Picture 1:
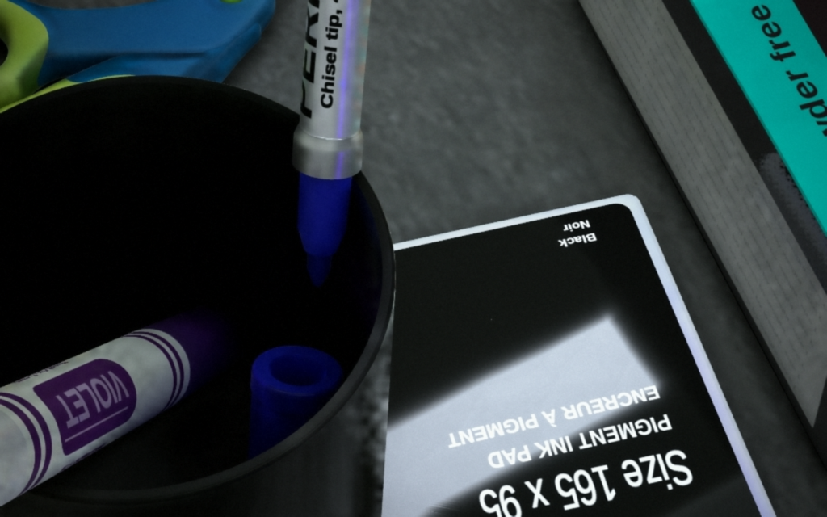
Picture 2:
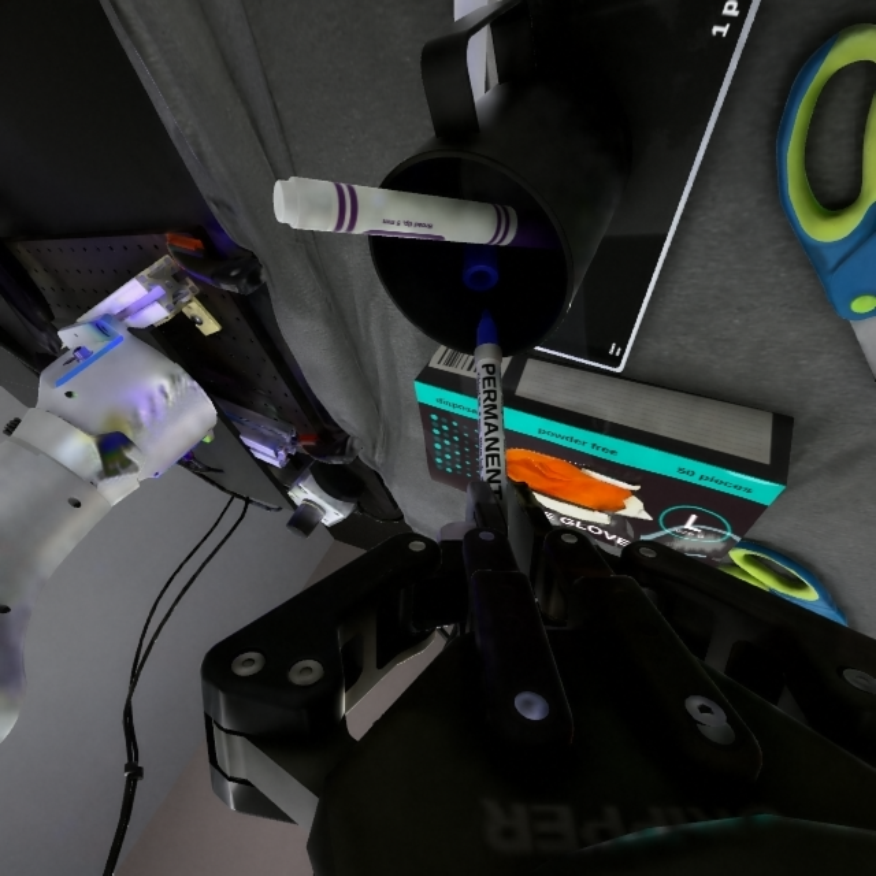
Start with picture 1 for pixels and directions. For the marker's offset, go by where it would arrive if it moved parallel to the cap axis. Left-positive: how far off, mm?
-2.0 mm
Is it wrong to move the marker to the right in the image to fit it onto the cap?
Yes
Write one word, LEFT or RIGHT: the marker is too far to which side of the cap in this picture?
RIGHT
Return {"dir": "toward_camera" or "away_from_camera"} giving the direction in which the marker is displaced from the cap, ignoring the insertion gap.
{"dir": "away_from_camera"}
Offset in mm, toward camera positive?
-3.0 mm
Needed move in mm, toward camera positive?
3.0 mm
